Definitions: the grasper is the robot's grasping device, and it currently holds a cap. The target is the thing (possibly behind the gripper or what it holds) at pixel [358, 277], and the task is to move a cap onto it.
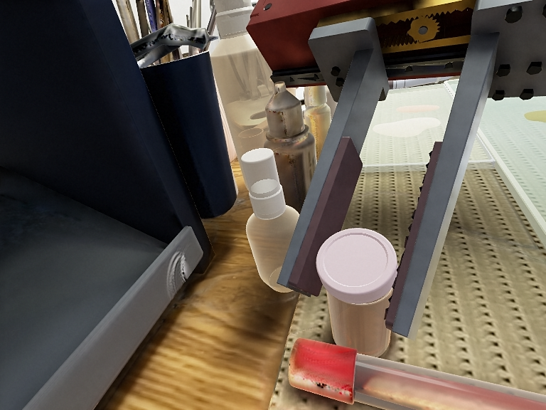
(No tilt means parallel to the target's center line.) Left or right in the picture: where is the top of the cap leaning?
Left

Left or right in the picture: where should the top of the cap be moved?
Right

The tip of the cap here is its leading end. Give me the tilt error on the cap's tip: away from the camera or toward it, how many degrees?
Away from the camera, 13°

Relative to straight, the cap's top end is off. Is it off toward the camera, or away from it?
toward

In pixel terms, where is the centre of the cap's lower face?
[356, 267]

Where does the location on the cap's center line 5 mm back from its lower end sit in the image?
[354, 259]

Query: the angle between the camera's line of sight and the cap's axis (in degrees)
31

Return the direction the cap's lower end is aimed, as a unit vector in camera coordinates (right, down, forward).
[0.33, 0.67, 0.67]

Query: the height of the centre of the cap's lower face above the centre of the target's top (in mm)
4.4

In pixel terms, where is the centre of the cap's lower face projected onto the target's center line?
[358, 267]

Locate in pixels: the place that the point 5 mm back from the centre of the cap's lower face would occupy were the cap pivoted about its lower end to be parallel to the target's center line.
[356, 256]

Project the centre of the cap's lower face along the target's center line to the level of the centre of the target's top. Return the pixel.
[357, 277]
